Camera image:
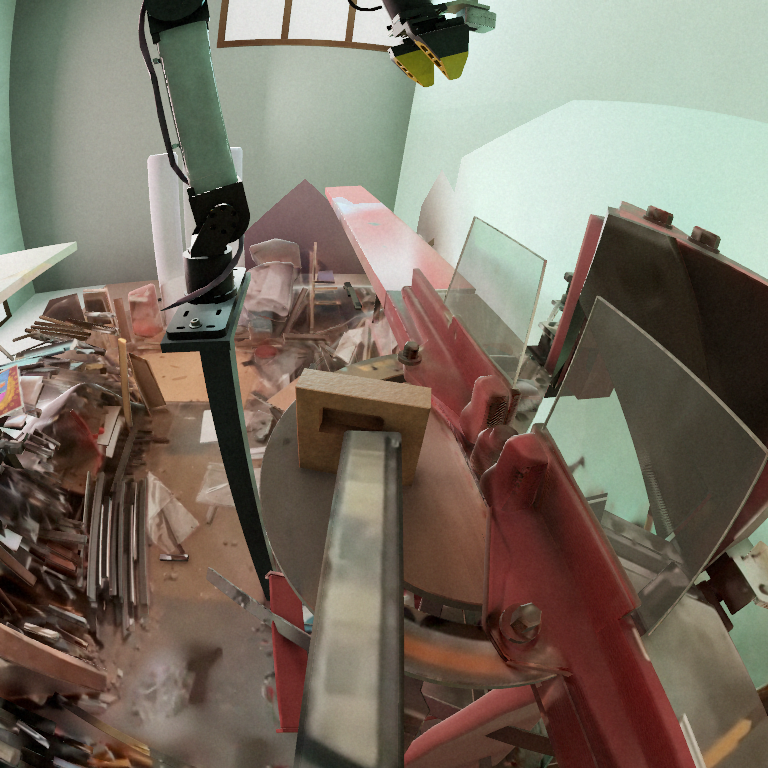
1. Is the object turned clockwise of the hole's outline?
No.

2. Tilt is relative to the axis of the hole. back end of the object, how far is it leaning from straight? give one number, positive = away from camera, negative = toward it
-6°

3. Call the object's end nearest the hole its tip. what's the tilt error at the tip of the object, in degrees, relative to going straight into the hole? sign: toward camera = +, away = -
-6°

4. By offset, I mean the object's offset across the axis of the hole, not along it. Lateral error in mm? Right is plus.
15.6 mm

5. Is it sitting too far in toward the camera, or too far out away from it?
Too far out away from it

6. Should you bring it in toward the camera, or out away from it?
In toward the camera

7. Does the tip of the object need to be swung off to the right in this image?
Yes.
